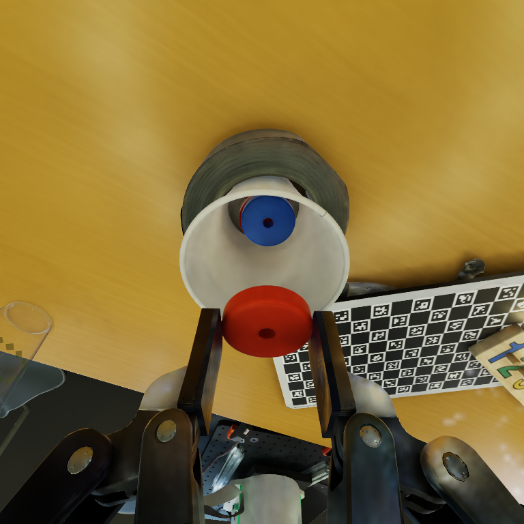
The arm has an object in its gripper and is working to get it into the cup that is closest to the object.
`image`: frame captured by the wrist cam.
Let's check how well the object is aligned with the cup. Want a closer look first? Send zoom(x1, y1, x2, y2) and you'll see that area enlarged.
zoom(150, 130, 420, 400)
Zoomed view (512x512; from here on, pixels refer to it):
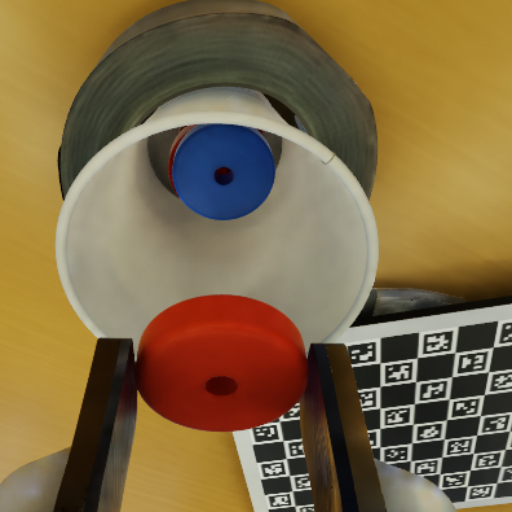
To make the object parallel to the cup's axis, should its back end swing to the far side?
no
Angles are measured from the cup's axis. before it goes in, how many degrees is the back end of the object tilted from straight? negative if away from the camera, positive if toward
-7.8°
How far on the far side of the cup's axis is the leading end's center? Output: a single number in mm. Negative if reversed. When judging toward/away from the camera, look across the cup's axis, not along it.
+1
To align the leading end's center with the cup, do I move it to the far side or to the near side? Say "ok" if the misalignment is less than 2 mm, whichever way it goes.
ok
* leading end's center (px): (221, 350)
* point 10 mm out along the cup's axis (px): (218, 289)
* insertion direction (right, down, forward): [0.00, -0.51, 0.86]
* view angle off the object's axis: 49.8 degrees
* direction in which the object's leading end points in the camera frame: [0.01, -0.63, 0.78]
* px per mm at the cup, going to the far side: 3.0
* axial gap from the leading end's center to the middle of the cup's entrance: 33 mm
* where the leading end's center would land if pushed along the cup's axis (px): (219, 270)
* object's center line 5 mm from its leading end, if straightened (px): (221, 365)
